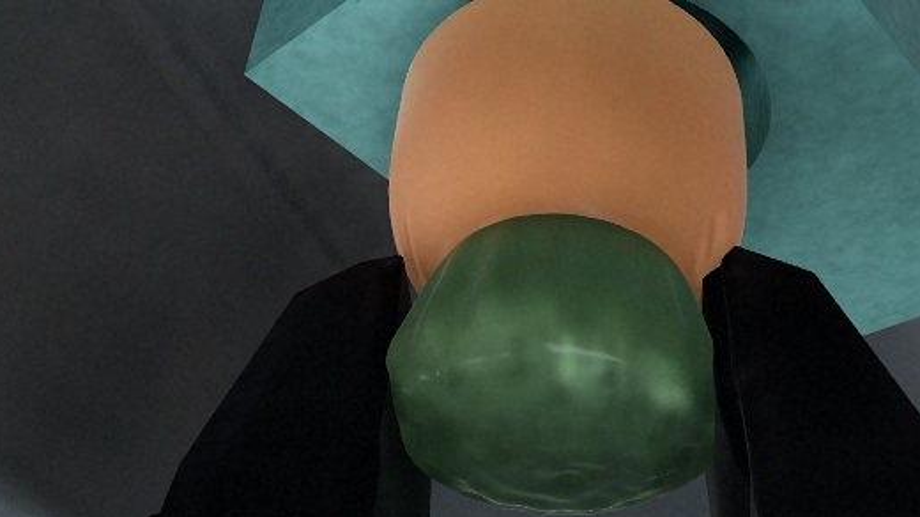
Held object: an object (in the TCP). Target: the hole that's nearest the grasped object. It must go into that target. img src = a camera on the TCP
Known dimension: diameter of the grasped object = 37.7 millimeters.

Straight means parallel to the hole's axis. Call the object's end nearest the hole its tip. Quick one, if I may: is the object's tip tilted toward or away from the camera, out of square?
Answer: Away
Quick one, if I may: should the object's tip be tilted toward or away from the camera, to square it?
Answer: Toward
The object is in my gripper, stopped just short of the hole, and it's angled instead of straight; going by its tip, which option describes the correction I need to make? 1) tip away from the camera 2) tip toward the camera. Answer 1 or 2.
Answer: 2
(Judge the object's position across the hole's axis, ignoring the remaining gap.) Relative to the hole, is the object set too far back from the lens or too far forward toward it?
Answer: Too far forward toward the lens, 6 mm.
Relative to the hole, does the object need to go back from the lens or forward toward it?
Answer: Back from the lens, 6 mm.
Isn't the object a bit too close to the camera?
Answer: Yes
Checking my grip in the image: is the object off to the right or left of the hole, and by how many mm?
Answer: Left, 3 mm
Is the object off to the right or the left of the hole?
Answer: It's off to the left.
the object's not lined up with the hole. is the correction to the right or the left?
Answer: to the right
